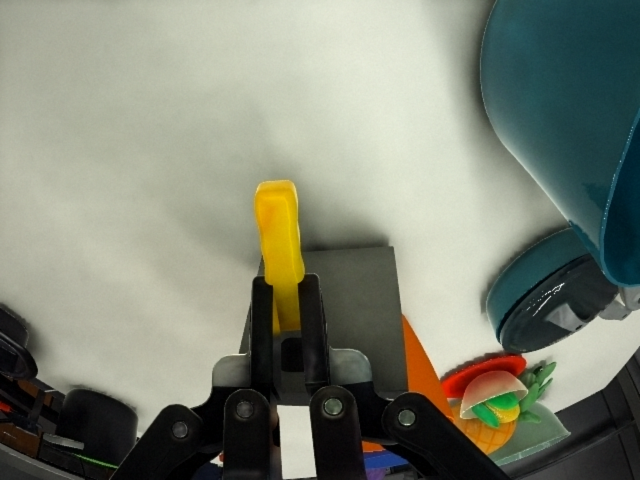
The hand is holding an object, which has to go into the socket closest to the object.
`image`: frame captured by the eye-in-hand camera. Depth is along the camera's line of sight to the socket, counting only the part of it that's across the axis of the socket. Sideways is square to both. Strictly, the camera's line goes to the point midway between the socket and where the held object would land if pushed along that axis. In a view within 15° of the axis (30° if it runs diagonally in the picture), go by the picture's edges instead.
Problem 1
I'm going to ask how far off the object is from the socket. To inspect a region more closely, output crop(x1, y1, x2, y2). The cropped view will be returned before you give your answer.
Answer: crop(120, 170, 360, 410)
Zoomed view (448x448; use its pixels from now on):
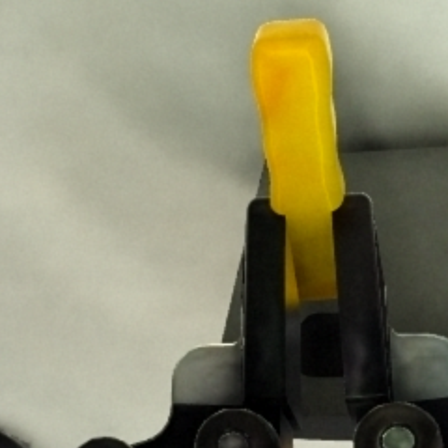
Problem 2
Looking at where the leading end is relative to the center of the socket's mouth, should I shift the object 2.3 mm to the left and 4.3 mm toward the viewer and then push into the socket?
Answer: Not yet. Tilt the object's tail end 10° to the left and 10° toward the viewer, pivoting on its leading end. Turn it 8° clockwise, as seen from its tail end. Then make that move, and guide it straight in.
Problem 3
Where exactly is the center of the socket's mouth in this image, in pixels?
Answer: (333, 344)
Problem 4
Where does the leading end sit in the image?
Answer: (320, 284)
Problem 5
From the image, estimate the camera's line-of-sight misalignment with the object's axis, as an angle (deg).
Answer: 46°
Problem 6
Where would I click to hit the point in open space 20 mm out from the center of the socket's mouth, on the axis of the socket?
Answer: (311, 295)
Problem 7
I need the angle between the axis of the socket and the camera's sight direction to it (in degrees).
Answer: 30°
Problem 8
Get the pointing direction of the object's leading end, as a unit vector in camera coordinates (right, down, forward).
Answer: [0.04, 0.87, 0.50]
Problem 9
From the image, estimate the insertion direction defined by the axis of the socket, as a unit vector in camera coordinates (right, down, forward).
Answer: [0.15, 0.73, 0.67]
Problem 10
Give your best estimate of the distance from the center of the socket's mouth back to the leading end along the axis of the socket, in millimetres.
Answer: 16.3 mm
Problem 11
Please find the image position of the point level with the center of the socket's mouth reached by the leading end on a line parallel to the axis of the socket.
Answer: (336, 324)
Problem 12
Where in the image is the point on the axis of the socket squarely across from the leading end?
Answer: (316, 305)
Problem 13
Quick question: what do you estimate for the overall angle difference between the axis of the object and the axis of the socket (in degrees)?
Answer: 14°
